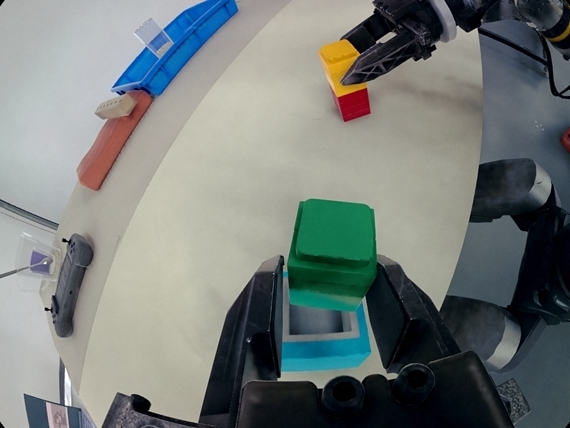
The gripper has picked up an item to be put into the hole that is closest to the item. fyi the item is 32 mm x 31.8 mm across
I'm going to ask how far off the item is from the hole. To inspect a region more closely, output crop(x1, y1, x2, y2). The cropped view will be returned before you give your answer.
crop(230, 180, 460, 410)
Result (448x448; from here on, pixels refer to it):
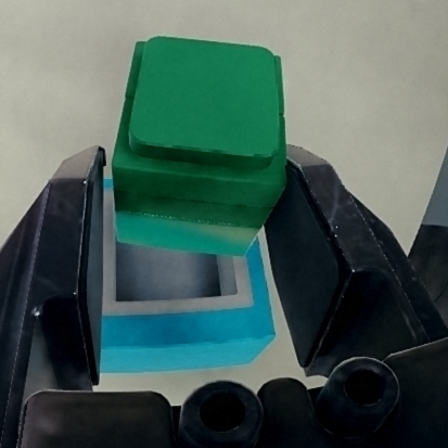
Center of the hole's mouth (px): x=172, y=245
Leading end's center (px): x=188, y=194
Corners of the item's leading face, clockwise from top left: x=136, y=136, x=249, y=149, x=245, y=257, x=116, y=242
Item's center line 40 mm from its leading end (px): x=206, y=100
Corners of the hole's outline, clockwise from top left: x=112, y=198, x=222, y=193, x=238, y=294, x=113, y=301
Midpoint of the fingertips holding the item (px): x=187, y=147
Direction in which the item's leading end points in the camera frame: [0.05, 0.66, 0.75]
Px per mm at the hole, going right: 3.1
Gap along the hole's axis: 33 mm
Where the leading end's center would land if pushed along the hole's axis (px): x=178, y=250
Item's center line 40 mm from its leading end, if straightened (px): x=204, y=82

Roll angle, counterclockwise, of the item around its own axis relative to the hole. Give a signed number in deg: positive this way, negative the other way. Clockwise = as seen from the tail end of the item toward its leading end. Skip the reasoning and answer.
-11

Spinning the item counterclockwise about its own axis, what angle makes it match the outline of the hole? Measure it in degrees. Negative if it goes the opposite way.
+11

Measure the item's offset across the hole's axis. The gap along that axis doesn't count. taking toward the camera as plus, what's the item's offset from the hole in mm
+2 mm

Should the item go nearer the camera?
No

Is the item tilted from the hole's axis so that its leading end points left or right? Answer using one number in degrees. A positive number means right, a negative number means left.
-1

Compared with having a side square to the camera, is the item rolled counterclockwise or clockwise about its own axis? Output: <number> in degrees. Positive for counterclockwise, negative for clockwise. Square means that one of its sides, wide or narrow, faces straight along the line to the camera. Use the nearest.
+5

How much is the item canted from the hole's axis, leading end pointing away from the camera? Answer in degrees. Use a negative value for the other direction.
+7

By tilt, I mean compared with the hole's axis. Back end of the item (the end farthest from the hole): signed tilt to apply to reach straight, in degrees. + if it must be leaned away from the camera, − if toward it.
7°
